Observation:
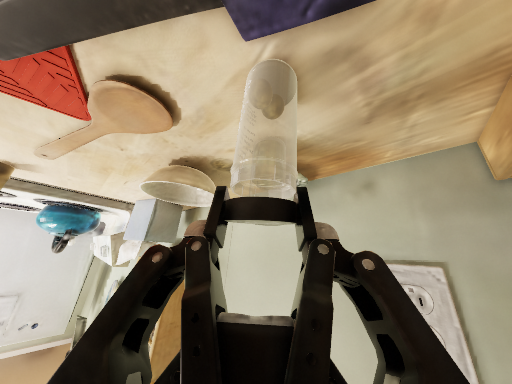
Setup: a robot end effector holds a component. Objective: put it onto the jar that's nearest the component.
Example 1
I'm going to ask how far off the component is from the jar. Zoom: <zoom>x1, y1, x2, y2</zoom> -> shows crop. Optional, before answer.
<zoom>200, 120, 320, 240</zoom>
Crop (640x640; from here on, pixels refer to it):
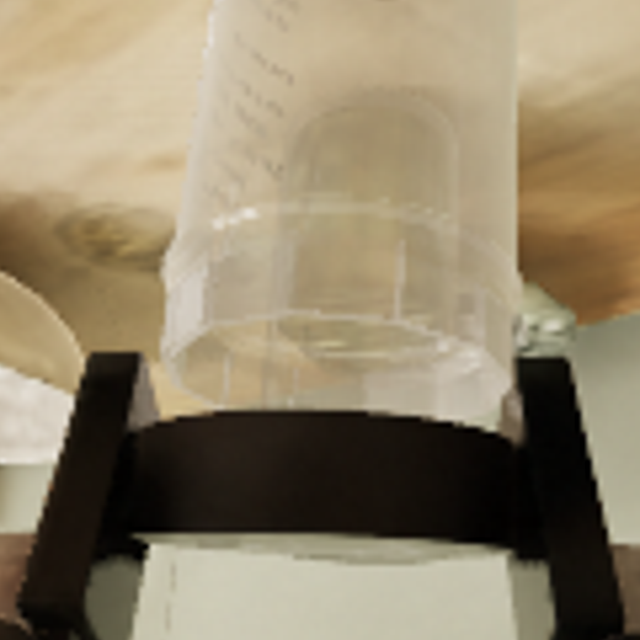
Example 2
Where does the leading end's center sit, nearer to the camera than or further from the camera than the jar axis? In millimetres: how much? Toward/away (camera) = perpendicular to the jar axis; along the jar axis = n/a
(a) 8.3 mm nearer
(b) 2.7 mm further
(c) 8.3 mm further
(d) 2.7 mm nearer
c
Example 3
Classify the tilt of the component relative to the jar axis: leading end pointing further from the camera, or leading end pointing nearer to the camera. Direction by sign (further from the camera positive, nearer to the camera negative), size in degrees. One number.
-7
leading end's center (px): (326, 446)
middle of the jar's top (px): (332, 385)
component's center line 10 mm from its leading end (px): (323, 521)
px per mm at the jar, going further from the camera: 2.7
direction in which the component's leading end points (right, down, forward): [0.04, -0.97, 0.24]
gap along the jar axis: 5.7 mm
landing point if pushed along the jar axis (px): (328, 406)
